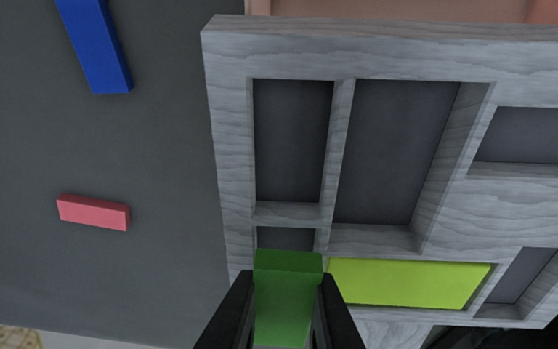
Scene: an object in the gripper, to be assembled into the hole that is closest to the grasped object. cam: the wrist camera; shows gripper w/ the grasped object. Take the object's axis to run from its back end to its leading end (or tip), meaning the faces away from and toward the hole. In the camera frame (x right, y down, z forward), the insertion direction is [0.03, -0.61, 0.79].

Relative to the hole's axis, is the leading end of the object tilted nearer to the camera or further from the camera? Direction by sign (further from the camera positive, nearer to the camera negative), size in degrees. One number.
0

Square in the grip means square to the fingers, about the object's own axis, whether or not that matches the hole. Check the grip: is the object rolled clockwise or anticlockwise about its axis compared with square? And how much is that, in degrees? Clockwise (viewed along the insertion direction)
clockwise, 2°

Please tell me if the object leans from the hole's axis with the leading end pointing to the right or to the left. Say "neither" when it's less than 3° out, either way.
neither

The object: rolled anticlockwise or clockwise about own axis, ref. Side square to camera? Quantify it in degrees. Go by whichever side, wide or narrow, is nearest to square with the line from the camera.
clockwise, 4°

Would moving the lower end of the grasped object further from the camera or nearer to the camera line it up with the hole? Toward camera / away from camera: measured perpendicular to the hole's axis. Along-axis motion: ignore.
further

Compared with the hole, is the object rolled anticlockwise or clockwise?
clockwise

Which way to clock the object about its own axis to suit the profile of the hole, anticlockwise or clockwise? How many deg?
anticlockwise, 3°
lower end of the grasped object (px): (282, 292)
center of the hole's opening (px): (284, 271)
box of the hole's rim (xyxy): [253, 226, 320, 307]
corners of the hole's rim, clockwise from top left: (253, 226), (320, 229), (309, 307), (255, 304)
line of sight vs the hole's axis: 54°
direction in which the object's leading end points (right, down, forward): [0.03, -0.61, 0.79]
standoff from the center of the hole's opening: 1.32 cm
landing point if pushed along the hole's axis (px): (283, 259)
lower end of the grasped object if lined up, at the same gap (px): (283, 304)
